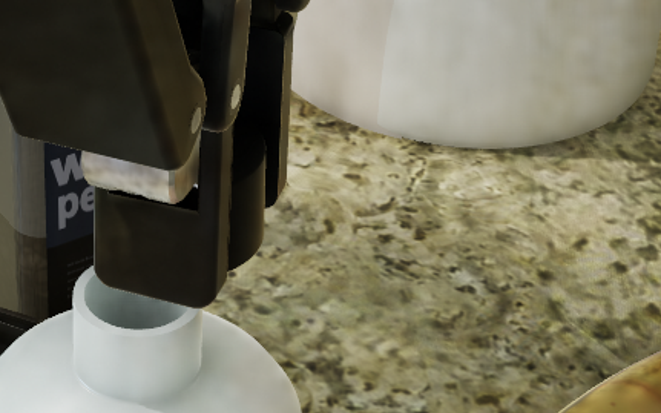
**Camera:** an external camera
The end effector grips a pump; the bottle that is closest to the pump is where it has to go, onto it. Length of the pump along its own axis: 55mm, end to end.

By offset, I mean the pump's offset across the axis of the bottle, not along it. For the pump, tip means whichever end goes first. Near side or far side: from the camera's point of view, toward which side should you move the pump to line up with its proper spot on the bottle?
Far side
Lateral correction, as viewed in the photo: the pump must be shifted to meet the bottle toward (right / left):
Left
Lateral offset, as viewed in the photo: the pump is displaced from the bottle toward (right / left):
Right
